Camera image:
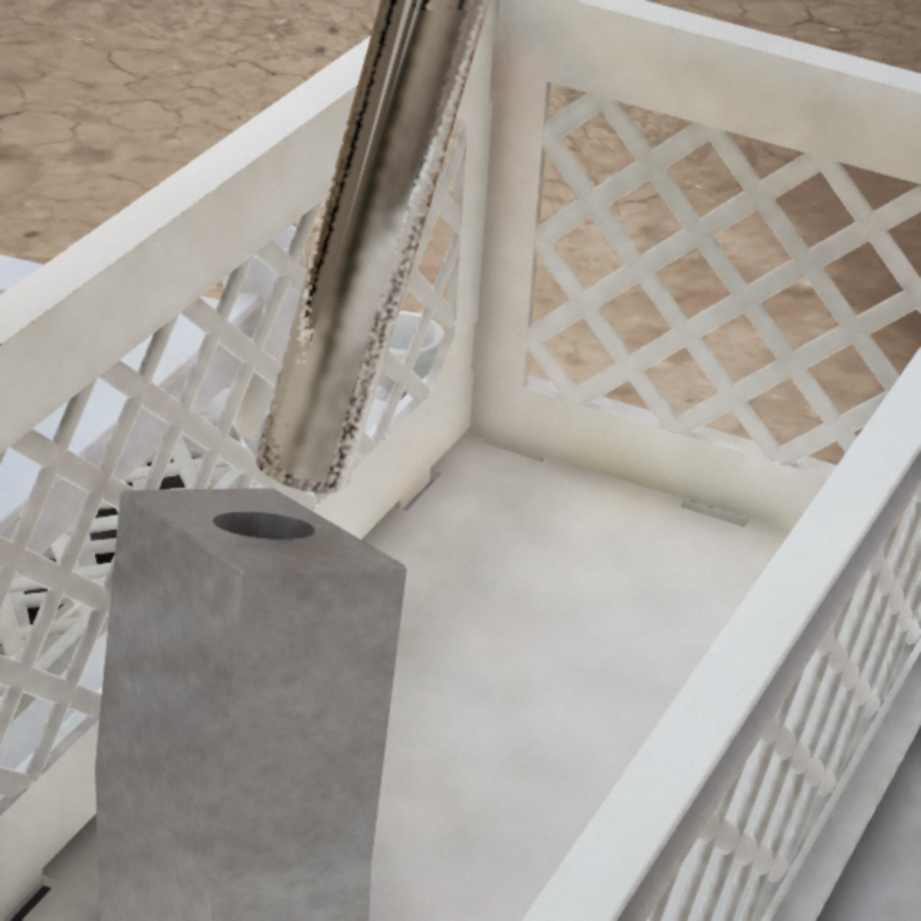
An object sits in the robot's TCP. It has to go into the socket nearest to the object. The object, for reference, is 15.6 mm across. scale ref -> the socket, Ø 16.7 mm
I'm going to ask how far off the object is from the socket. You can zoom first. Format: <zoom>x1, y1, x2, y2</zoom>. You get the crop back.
<zoom>30, 180, 600, 750</zoom>
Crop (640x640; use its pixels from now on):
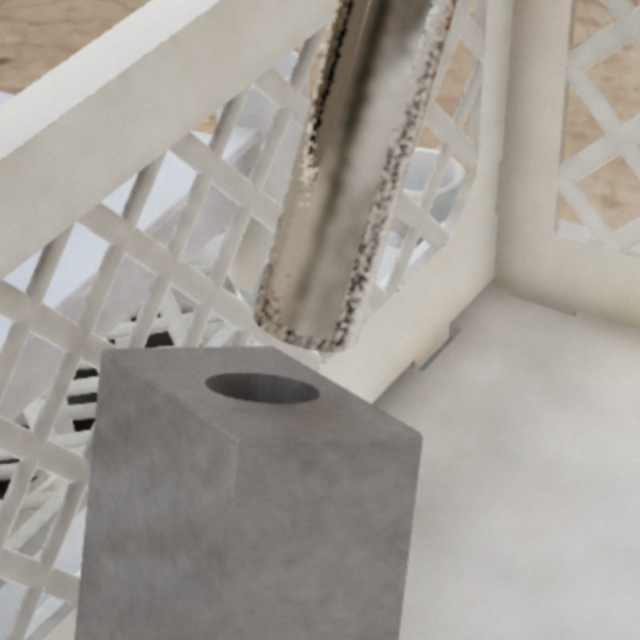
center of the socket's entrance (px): (262, 388)
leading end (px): (305, 326)
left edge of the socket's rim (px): (204, 381)
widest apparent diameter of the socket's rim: 116 px
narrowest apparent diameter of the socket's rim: 29 px
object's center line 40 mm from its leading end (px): (378, 70)
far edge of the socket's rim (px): (264, 373)
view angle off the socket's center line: 76°
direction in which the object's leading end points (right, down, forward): [-0.27, 0.88, 0.38]
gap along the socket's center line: 11 mm
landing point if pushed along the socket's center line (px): (297, 397)
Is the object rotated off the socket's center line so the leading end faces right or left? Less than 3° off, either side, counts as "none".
left
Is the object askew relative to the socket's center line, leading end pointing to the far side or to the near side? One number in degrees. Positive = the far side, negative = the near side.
11
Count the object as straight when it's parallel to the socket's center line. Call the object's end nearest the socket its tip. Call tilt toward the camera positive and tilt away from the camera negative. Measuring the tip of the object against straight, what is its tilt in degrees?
-11°
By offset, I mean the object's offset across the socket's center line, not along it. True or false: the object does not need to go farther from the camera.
False
